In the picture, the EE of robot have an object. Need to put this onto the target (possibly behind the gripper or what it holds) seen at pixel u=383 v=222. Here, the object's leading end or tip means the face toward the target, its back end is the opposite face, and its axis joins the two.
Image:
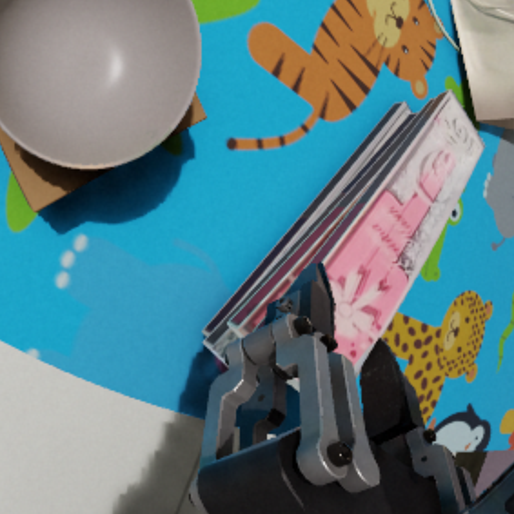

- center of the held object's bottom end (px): [391, 221]
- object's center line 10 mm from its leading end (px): [405, 219]
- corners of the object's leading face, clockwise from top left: [437, 94], [471, 150], [316, 408], [243, 340]
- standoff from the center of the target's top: 15.1 mm
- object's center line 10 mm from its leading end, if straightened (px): [405, 222]
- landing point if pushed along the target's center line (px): [371, 220]
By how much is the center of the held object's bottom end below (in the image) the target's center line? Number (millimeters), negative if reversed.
-0.5
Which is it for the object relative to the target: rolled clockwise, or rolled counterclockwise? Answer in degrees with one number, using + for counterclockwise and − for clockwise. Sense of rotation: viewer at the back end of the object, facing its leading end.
-1
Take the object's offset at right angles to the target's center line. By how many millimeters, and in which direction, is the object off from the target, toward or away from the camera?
9.9 mm toward the camera
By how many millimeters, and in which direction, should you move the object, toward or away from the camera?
9.9 mm away from the camera
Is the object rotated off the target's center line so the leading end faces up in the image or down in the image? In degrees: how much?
10 degrees down
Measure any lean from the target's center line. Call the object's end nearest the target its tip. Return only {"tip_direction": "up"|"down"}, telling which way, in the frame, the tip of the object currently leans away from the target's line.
{"tip_direction": "down"}
